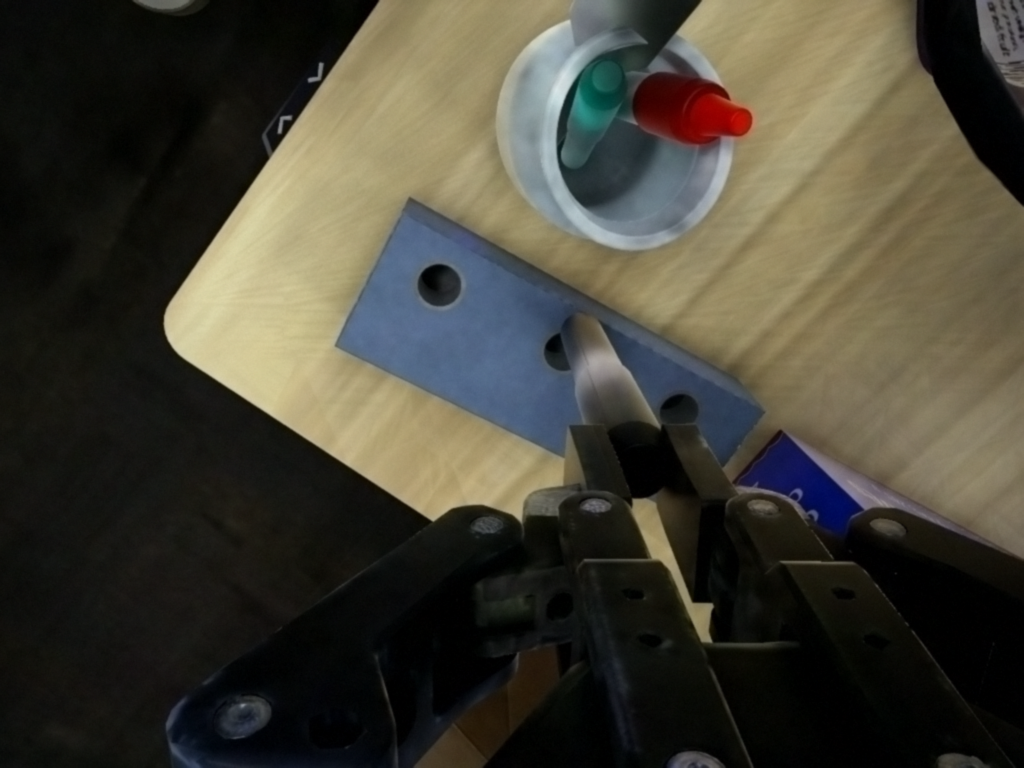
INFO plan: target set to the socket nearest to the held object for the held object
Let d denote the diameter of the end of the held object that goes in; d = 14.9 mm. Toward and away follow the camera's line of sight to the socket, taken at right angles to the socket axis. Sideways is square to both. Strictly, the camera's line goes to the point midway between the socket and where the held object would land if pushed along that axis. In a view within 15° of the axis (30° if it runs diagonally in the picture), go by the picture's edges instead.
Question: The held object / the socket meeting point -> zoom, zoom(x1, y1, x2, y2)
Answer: zoom(520, 250, 680, 410)
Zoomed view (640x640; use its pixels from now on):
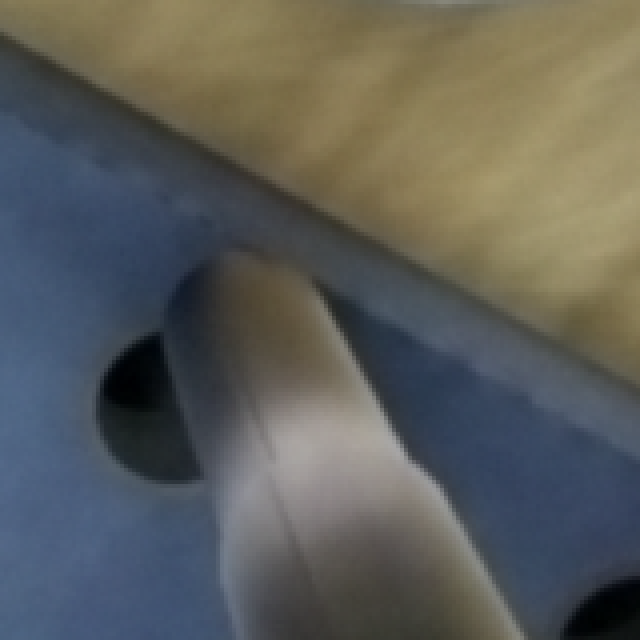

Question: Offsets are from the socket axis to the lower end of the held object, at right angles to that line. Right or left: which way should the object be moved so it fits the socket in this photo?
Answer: left

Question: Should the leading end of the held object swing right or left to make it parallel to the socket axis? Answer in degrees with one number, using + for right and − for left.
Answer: -0.5

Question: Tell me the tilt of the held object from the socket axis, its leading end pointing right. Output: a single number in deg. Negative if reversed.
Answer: 0.5

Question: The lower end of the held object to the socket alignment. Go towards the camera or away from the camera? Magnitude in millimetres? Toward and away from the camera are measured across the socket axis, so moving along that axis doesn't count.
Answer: away, 7.2 mm

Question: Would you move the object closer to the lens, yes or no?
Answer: No

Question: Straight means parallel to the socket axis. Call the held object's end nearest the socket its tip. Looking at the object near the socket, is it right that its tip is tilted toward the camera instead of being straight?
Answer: No

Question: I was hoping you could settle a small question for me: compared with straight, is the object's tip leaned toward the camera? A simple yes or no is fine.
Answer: No

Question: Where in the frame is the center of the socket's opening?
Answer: [179, 407]

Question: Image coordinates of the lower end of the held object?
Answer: [243, 328]

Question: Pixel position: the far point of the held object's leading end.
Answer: [272, 402]

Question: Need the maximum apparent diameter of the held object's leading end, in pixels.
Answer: 167 px

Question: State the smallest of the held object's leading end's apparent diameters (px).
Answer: 158 px

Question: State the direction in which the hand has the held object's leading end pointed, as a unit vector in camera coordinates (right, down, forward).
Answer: [-0.02, -0.31, 0.95]

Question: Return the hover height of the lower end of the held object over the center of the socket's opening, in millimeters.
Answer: 6.0 mm

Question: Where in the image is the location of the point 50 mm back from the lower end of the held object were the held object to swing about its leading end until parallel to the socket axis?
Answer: [339, 546]

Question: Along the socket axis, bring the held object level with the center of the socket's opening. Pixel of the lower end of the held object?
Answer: [234, 307]
